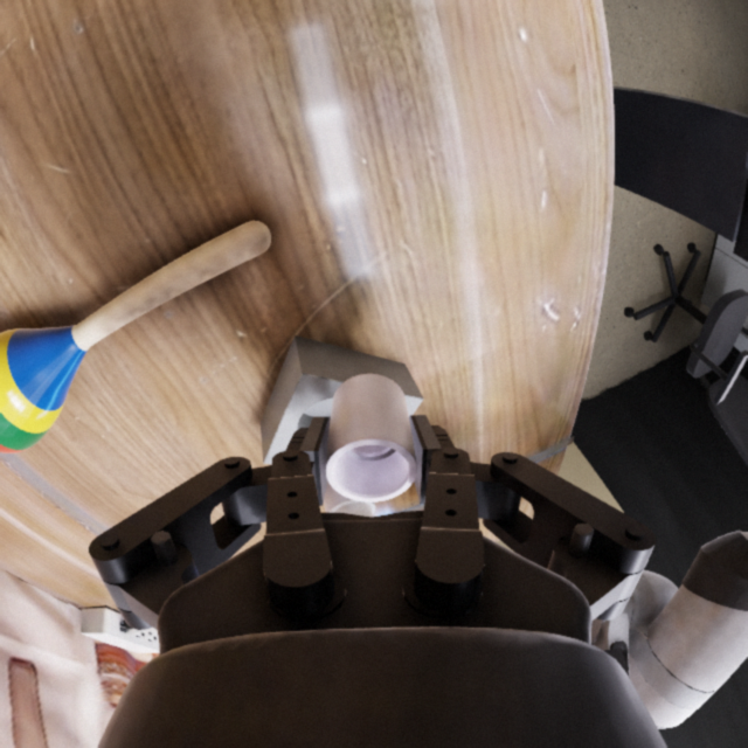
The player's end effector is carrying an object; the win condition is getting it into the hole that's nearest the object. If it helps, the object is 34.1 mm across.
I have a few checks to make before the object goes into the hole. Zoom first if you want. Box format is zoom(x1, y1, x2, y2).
zoom(210, 200, 530, 520)
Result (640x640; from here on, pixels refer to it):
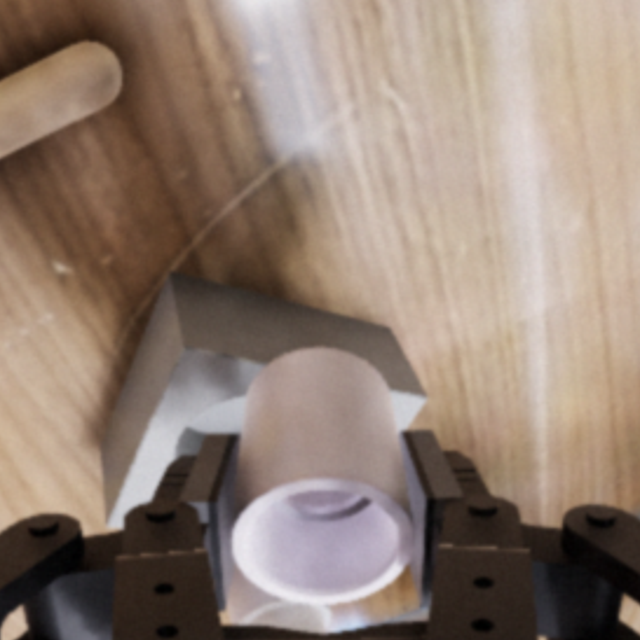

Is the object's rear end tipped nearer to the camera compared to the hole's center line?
Yes

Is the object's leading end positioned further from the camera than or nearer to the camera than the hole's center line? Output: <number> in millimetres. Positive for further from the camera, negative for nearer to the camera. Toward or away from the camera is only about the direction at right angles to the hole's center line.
-23.2

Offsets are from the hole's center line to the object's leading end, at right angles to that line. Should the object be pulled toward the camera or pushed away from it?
pushed

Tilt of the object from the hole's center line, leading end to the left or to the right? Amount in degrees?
Right, 12°
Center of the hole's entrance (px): [248, 450]
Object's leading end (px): [318, 409]
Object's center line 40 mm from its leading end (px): [322, 532]
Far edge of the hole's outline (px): [265, 494]
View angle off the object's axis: 35°
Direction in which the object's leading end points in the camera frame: [-0.03, -0.51, 0.86]
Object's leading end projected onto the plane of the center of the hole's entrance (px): [302, 366]
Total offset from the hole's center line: 30.3 mm
